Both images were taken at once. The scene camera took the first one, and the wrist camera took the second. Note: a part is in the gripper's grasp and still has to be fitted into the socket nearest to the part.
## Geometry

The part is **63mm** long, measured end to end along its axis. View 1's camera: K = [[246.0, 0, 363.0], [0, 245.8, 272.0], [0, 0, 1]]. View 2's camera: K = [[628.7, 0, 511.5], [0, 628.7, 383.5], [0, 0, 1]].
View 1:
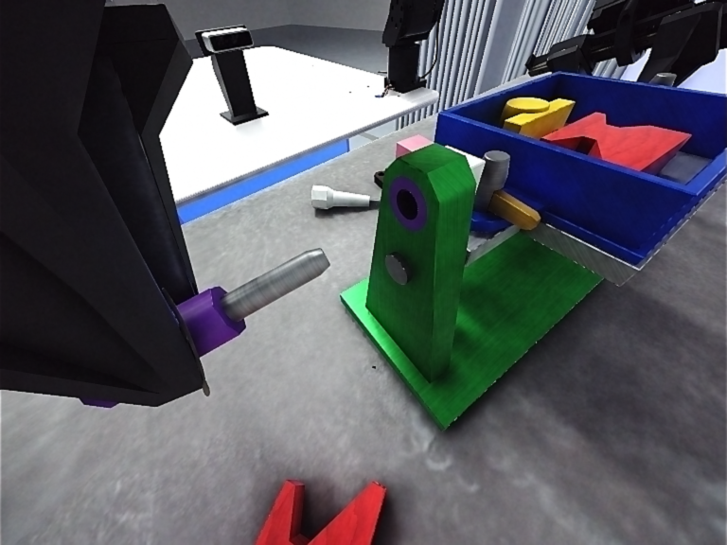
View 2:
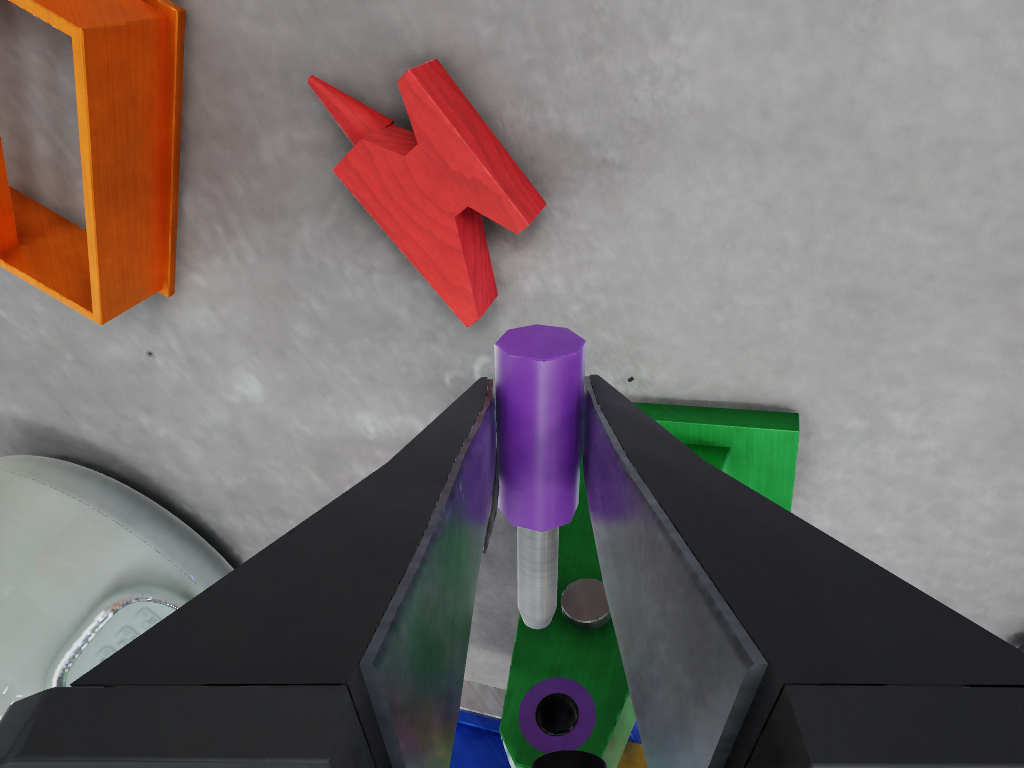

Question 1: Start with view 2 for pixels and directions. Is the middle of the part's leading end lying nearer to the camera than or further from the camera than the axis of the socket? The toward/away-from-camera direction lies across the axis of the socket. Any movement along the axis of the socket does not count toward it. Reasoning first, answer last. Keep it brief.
View 2: leading end at (537, 618), socket at (557, 714)
View 1: leading end at (325, 256), socket at (407, 204)
Let g be the gap along the axis, d the offset away from view 2's camera, and s the offset to the right in view 2
s ≈ 0.7 mm
In view 2 it looks 18.0 mm out along the axis: 0.5 g + 0.86 d = 18.0
In view 1 it looks 26.2 mm out along the axis: 0.81 g + 0.15 d + 0.56 s = 26.2
Solving: g = 31.4 mm, d = 2.7 mm
Answer: Further
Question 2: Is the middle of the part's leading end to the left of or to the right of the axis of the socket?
Right
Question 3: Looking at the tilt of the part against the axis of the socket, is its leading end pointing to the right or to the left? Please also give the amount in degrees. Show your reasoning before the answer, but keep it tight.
Leading end at (537, 618)
50 mm back along its center line: (539, 409)
If it were straight, that would be at (490, 429)
The difference has a component of 53.1 px to the right
At about 5.88 px/mm, that's 53.1 / 5.88 = 9.0 mm
Its back end leans asin(9.0 / 50) = 10° that way, so its leading end points to the left
Answer: 10° left
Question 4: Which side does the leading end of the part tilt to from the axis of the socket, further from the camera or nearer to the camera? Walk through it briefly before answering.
If it were straight, the part would be seen about 38° from end-on
It's seen about 43° from end-on
Its back end leans 43 - 38 = 5° further from the camera, so its leading end points nearer to the camera
Answer: Nearer
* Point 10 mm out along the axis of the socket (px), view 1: (382, 217)
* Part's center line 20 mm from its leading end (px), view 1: (261, 291)
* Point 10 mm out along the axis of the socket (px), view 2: (550, 689)
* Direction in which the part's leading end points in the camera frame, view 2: [0.01, 0.89, 0.45]
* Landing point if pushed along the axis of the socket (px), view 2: (557, 702)
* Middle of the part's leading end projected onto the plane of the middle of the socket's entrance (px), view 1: (407, 212)
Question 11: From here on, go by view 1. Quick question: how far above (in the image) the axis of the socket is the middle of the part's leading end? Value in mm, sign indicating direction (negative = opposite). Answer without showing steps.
-2.3
